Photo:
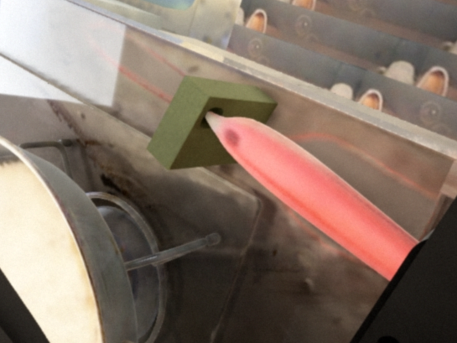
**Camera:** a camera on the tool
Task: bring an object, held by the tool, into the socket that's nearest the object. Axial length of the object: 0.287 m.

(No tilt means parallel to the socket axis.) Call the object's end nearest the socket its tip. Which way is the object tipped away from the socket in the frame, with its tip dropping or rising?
dropping
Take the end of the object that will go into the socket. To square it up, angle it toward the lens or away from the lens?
Toward the lens
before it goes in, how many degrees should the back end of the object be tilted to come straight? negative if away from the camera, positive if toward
-9°
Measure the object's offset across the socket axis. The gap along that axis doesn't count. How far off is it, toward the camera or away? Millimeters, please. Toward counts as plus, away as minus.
+7 mm
